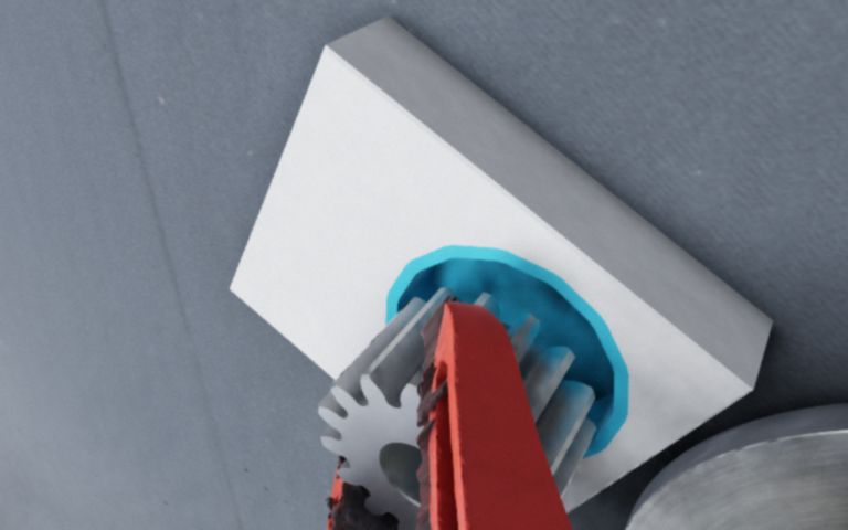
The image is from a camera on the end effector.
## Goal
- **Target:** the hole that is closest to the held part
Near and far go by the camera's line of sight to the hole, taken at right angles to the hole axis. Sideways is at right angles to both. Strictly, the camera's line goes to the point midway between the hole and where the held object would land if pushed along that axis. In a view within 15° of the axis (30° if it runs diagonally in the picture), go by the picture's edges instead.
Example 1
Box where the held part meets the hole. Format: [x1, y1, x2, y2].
[290, 140, 660, 510]
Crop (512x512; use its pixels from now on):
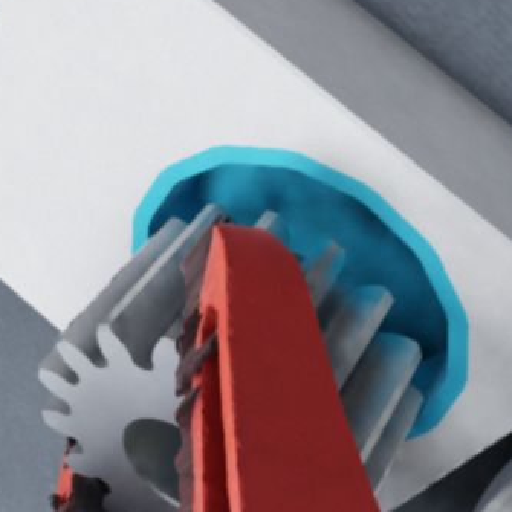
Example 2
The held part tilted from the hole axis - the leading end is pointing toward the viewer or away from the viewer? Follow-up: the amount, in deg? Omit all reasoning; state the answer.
3.4° toward
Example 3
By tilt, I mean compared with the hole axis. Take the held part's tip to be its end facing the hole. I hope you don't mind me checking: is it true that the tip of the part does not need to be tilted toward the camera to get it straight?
Yes
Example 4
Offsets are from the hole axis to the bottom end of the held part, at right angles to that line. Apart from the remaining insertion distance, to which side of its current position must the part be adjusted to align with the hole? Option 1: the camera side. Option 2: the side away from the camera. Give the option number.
1
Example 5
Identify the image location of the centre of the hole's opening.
(286, 307)
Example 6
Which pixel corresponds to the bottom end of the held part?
(275, 332)
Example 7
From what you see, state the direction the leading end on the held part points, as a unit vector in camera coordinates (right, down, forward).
[0.51, -0.53, 0.68]
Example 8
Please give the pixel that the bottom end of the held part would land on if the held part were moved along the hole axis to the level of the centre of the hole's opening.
(285, 318)
